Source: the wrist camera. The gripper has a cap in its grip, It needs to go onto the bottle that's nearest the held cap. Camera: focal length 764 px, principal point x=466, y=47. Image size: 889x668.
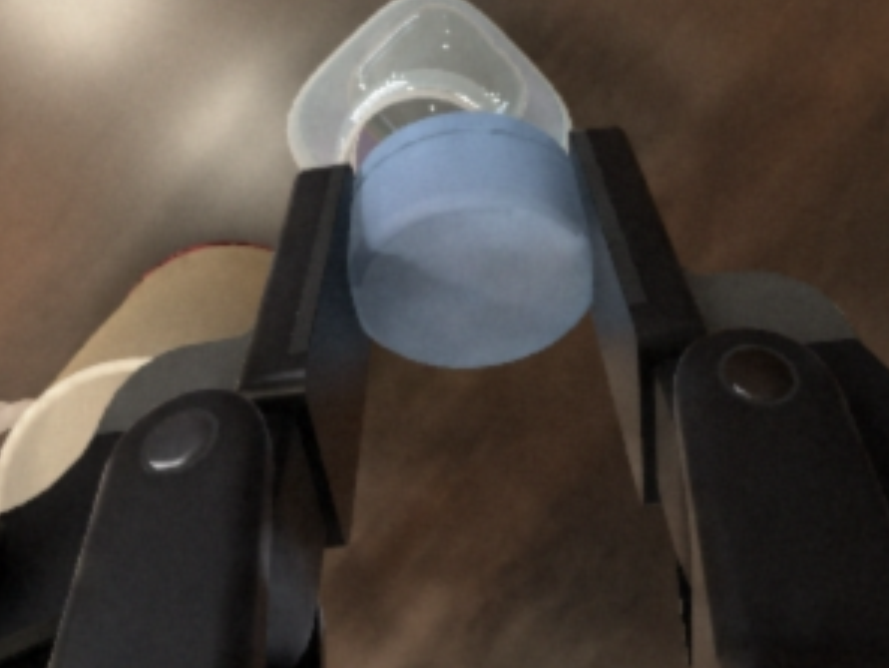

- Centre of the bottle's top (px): x=423, y=179
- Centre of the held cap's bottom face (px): x=465, y=199
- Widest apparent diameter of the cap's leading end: 230 px
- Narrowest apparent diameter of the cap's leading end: 167 px
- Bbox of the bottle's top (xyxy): [337, 93, 508, 263]
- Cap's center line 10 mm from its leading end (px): x=471, y=257
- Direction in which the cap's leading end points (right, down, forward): [-0.07, -0.54, 0.84]
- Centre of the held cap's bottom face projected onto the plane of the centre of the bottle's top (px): x=463, y=176
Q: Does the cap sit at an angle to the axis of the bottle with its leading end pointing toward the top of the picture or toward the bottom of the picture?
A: Up
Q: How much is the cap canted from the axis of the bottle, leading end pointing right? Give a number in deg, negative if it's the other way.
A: -3
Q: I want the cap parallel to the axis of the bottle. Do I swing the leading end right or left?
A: Right
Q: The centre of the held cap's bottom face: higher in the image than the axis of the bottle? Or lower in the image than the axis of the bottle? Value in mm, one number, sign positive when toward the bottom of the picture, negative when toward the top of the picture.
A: 0
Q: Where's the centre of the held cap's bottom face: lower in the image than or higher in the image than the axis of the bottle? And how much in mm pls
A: 0 mm
